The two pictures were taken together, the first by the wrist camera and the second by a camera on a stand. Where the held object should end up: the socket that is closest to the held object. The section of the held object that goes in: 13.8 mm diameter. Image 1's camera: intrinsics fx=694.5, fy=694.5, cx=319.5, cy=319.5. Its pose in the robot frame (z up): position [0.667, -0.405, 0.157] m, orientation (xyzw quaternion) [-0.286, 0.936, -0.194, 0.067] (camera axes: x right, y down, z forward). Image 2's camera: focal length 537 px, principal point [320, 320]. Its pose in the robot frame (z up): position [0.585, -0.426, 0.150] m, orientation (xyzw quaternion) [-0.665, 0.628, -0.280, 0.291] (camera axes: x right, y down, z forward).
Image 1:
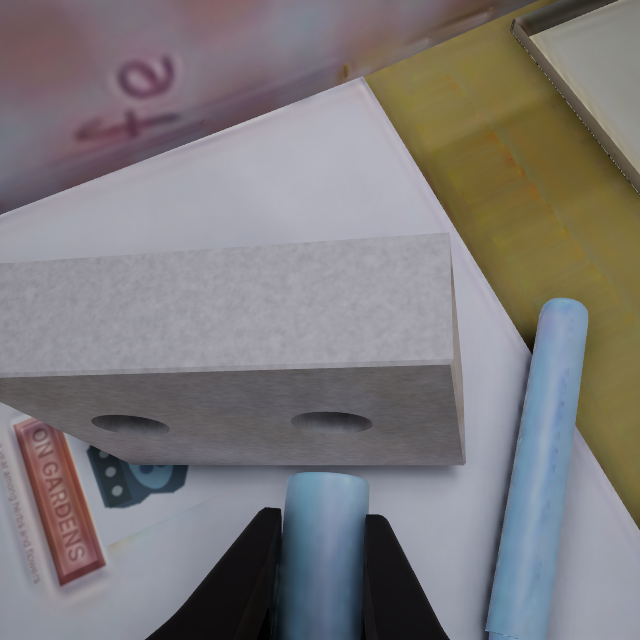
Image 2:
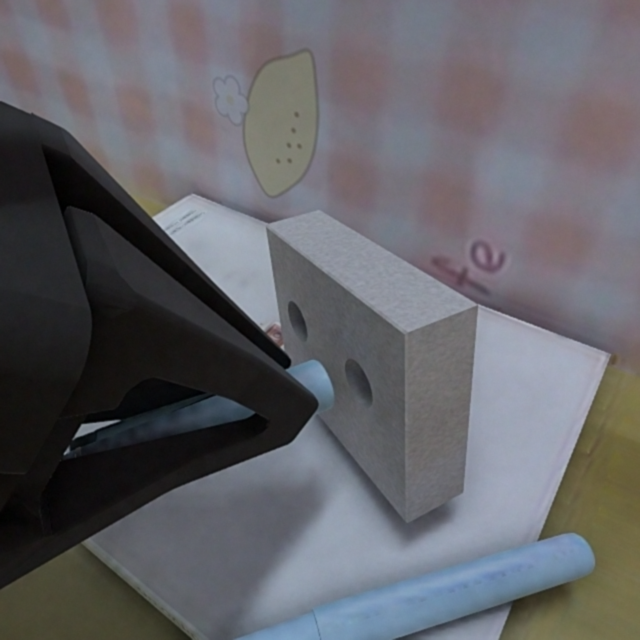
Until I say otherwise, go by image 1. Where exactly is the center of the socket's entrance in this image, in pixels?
[331, 423]
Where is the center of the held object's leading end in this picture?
[328, 479]
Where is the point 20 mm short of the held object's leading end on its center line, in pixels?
[320, 609]
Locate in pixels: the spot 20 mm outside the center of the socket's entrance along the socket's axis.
[326, 538]
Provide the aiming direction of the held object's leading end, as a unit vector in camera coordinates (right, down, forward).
[0.06, -0.92, 0.39]
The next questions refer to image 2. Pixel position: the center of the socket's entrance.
[358, 383]
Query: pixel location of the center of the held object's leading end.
[323, 383]
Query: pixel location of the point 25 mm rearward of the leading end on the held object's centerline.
[234, 418]
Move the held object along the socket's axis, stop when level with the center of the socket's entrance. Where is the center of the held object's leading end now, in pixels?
[359, 368]
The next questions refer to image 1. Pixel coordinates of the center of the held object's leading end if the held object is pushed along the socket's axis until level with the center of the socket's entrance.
[331, 414]
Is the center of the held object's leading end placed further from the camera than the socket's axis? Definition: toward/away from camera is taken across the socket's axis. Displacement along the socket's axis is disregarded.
No
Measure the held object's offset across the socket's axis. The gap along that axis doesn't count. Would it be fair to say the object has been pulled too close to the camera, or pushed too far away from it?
pulled
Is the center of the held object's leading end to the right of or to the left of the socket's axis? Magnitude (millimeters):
0 mm
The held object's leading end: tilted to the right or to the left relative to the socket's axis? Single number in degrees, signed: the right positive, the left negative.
1
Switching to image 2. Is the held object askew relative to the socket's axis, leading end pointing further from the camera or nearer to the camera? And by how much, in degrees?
Nearer, 1°
